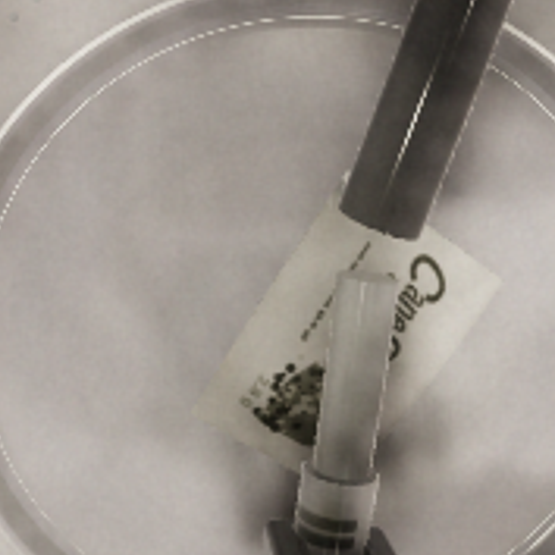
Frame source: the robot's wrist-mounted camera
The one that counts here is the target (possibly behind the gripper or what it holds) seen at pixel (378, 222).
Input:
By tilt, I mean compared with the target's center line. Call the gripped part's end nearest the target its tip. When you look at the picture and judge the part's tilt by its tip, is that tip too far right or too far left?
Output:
The tip is too far left.

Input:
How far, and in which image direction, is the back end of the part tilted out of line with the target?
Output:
14.2° to the right

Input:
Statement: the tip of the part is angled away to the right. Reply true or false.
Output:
false

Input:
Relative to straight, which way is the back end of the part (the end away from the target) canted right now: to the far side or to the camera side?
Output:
Camera side

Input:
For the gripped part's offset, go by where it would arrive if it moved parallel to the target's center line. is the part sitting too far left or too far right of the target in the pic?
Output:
too far right

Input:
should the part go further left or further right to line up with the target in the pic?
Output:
further left

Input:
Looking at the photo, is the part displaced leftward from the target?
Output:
No
